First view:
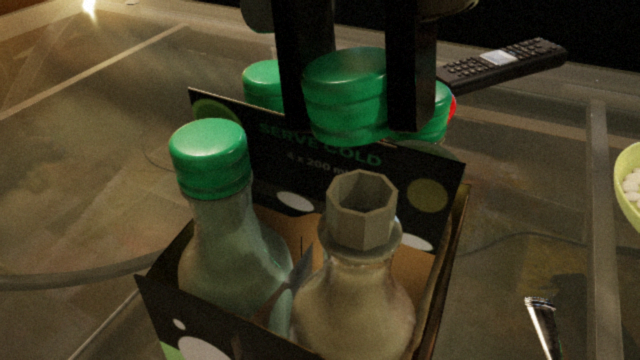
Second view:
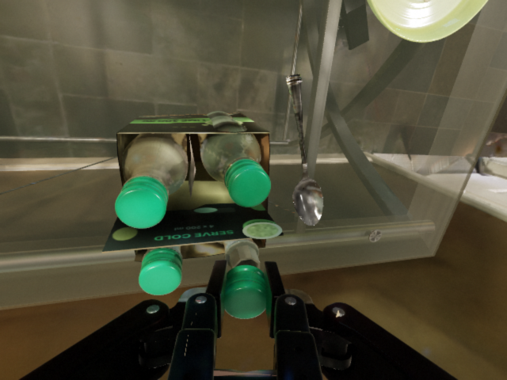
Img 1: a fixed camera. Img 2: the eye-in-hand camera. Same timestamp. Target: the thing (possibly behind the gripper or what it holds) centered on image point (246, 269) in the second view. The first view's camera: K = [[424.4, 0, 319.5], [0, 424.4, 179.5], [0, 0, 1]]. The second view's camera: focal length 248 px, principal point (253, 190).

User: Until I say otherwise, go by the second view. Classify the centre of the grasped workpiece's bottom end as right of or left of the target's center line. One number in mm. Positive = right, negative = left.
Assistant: -2.9

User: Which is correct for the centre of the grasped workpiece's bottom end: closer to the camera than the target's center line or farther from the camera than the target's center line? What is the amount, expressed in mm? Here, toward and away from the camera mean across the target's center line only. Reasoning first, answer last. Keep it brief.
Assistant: The second view: leading end at (245, 280), target at (246, 269)
The first view: leading end at (357, 123), target at (361, 191)
Let g be the gap along the axis, d the offset away from the second view's camera, and s the offset to the right in the second view
s ≈ -2.9 mm
In the second view it looks 5.8 mm out along the axis: 0.69 g + 0.72 d + 0.01 s = 5.8
In the first view it looks 18.5 mm out along the axis: 0.75 g - 0.66 d - 0.04 s = 18.5
Solving: g = 17.2 mm, d = -8.4 mm
Answer: closer, 8.4 mm

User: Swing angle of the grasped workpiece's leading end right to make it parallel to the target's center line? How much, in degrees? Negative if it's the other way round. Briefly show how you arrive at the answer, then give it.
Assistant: Leading end at (245, 280)
10 mm back along its center line: (245, 293)
If it were straight, that would be at (248, 293)
The difference has a component of 3.7 px left
At about 1.79 px/mm, that's 3.7 / 1.79 = 2.1 mm
Its rear end leans asin(2.1 / 10) = 12° that way, so its leading end points right
Answer: -12
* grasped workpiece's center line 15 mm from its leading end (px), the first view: (348, 71)
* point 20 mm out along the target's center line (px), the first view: (365, 132)
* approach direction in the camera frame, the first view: [0.01, 0.77, 0.64]
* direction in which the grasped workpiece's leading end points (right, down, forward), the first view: [0.21, 0.80, 0.56]
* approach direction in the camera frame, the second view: [-0.24, -0.40, 0.88]
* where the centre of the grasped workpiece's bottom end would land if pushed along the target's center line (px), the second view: (239, 261)
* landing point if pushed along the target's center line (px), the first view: (355, 172)

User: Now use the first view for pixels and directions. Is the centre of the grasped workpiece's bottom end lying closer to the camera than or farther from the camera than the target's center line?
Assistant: farther

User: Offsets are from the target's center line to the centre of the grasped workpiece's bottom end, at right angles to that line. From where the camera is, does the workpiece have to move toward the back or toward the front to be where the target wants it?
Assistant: front

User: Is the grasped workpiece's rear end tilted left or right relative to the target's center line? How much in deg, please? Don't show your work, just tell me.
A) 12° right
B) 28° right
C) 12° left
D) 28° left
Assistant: C
